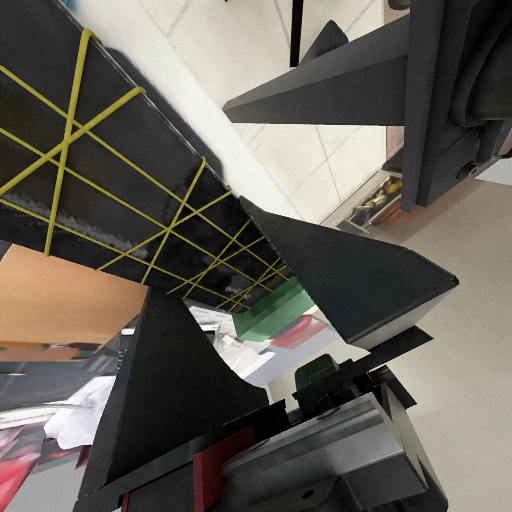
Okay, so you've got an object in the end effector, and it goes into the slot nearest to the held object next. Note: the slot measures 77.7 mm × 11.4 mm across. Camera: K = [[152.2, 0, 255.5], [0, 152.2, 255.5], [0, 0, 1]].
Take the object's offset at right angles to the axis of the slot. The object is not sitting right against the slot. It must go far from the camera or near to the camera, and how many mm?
Near to the camera, by 6.4 mm.
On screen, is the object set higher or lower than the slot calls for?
lower
